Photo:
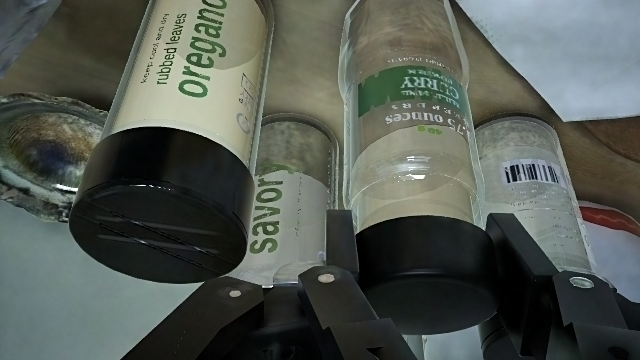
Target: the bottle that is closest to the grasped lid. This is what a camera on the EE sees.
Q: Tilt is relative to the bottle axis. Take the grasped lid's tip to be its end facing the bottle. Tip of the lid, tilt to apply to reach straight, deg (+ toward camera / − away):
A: -5°

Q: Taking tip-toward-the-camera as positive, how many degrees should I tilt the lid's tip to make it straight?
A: -5 degrees
